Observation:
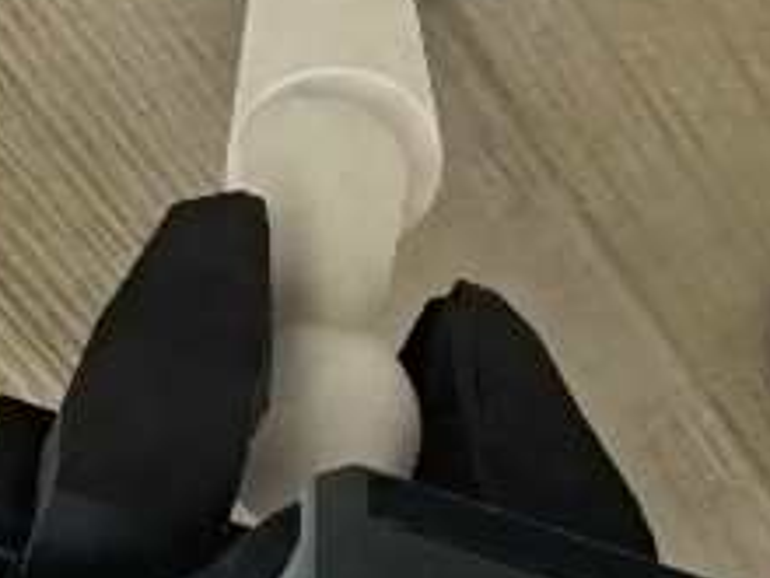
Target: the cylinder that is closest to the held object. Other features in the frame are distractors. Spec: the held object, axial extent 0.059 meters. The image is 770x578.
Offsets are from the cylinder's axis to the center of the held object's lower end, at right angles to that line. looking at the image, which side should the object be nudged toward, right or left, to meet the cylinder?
right
